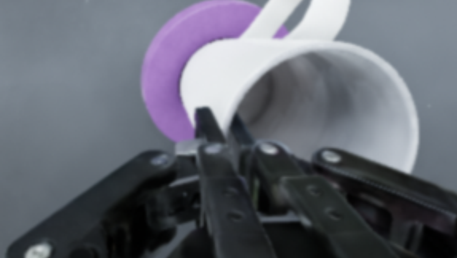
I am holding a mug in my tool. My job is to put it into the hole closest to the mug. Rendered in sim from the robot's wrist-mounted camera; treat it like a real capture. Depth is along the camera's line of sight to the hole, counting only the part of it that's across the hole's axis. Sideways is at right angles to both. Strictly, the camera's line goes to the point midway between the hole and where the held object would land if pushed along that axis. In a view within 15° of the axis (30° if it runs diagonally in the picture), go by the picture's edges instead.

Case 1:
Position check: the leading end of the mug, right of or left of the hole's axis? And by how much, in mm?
left, 0.3 mm
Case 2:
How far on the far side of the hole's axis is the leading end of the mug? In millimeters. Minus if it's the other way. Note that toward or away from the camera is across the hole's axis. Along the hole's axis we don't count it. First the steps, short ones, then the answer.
Leading end at (226, 85), hole at (223, 81)
Gap along the axis ≈ 12.0 mm
Pushed straight in, it lands at (220, 79)
Its miss has a component of 3.6 px toward the camera
Scale that way ≈ 1.12 px/mm
Offset = 3.6 / 1.12 = 3.2 mm
Final answer: -3.2
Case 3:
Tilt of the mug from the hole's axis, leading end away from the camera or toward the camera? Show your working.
If it were straight, the mug would be seen about 33° from end-on
It's seen about 20° from end-on
Its rear end leans 33 - 20 = 13° toward the camera, so its leading end points away from the camera
Final answer: away
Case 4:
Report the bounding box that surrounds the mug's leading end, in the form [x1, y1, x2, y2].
[180, 39, 271, 130]
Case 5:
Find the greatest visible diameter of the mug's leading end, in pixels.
94 px
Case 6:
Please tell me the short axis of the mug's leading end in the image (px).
89 px
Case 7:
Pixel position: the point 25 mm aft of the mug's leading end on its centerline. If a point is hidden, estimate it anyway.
(237, 93)
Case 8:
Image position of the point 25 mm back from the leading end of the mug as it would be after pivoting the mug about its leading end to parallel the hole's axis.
(240, 100)
